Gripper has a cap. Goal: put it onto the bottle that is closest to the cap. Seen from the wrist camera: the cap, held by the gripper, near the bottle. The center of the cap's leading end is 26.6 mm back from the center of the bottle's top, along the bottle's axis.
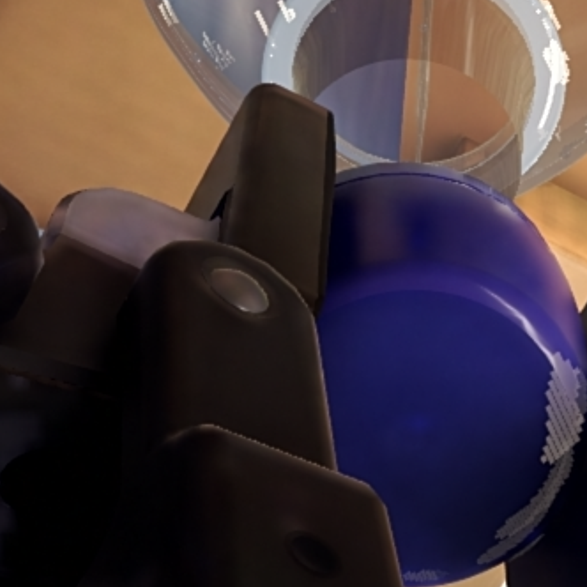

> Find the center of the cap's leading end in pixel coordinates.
(396, 315)

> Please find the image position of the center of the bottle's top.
(407, 163)

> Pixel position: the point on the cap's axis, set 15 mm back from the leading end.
(406, 396)

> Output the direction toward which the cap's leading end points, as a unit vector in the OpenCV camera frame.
[-0.04, -0.24, 0.97]

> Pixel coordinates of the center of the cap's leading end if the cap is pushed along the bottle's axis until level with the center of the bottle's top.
(407, 168)

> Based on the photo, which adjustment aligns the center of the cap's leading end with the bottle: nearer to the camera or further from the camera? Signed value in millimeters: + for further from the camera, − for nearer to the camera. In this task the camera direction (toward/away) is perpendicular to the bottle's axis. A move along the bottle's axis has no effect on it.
-0.5

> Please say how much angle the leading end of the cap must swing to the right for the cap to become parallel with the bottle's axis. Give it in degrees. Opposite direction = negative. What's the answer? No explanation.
5

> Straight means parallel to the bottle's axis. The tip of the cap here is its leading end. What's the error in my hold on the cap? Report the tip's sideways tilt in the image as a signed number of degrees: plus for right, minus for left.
-5°

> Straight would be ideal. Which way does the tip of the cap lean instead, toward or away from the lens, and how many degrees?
Away from the lens, 8°

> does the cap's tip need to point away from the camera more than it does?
no

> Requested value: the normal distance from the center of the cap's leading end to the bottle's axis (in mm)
0.5
